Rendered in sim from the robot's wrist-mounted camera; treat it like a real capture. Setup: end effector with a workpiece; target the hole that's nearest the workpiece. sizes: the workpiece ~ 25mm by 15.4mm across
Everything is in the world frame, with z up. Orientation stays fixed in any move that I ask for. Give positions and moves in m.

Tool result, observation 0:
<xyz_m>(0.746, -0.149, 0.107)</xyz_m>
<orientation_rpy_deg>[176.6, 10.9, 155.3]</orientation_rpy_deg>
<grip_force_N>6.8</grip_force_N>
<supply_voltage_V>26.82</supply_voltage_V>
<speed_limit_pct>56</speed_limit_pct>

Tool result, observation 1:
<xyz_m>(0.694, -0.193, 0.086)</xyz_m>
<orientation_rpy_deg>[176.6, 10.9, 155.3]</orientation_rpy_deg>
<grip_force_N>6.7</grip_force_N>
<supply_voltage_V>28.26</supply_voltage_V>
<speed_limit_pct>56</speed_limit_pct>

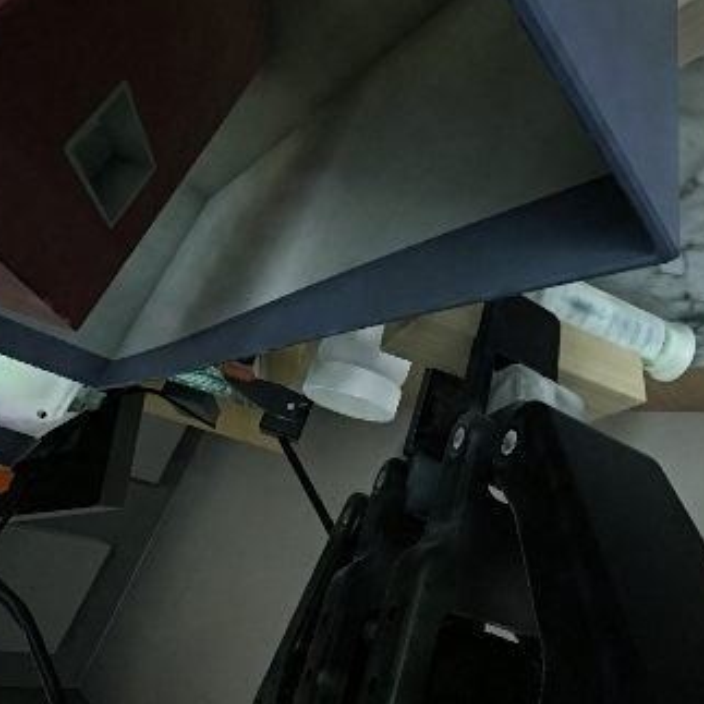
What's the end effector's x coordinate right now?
0.694
